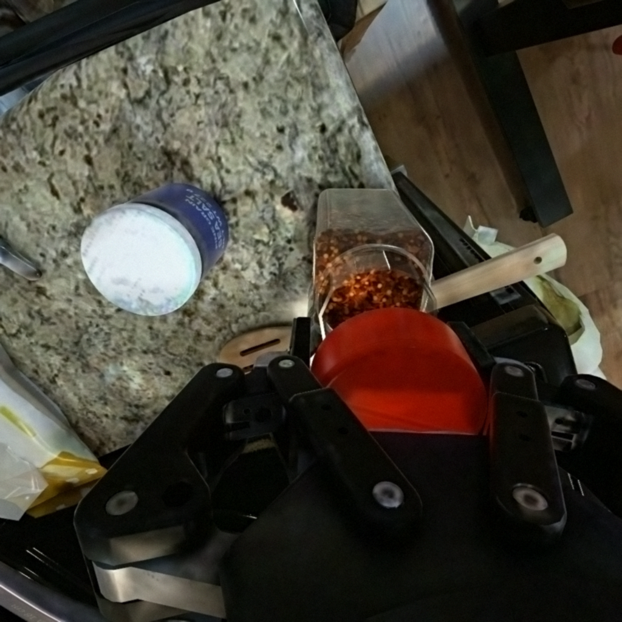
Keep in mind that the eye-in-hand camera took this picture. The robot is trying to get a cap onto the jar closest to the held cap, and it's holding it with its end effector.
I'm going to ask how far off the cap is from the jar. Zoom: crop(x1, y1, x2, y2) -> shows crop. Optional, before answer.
crop(230, 180, 540, 490)
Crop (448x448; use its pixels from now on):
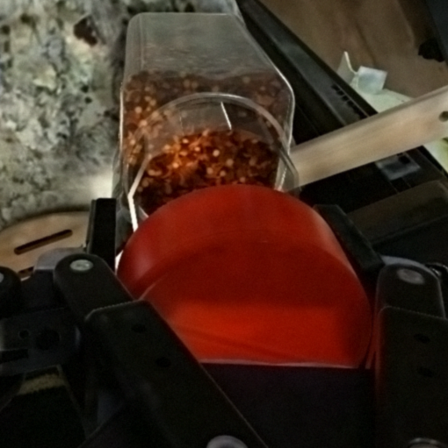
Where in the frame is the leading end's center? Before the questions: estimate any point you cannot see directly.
(227, 282)
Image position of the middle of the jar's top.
(213, 205)
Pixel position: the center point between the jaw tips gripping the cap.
(208, 227)
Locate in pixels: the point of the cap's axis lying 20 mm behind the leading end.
(239, 338)
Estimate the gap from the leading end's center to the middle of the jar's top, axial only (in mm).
28.3 mm
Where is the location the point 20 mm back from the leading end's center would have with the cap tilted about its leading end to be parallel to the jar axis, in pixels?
(239, 338)
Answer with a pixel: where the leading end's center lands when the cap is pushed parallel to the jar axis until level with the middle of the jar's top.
(213, 223)
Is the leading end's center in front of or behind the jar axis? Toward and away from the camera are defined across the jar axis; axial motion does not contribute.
behind
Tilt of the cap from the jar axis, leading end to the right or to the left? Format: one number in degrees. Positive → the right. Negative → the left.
-0.2
